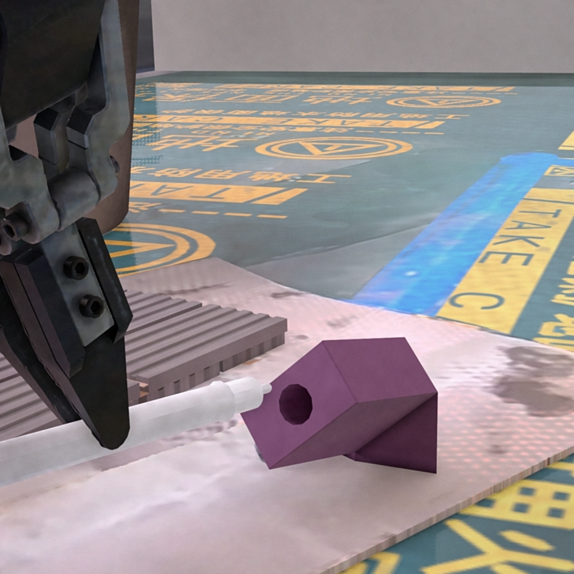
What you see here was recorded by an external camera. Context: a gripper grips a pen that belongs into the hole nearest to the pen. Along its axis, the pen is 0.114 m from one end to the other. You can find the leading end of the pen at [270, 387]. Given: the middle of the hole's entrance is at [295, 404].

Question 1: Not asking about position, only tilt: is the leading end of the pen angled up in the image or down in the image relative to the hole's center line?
Up

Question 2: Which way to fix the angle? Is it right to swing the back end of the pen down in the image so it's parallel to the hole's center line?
No

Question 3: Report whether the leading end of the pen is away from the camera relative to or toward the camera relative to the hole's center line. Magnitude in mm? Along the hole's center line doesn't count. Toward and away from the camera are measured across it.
Toward, 2 mm

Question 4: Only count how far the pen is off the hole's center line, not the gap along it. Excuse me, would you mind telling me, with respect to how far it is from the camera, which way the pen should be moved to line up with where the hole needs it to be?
Farther from the camera

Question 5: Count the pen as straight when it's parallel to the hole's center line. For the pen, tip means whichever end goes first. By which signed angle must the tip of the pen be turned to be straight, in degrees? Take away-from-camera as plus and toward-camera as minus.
+6°

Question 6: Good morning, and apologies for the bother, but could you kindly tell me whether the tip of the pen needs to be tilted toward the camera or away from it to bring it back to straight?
Away
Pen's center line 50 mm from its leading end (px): [143, 423]
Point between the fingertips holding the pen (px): [106, 442]
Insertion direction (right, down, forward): [0.58, 0.02, 0.81]
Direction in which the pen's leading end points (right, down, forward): [0.65, -0.12, 0.75]
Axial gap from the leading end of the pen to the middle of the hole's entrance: 14 mm
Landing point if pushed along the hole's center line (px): [298, 384]
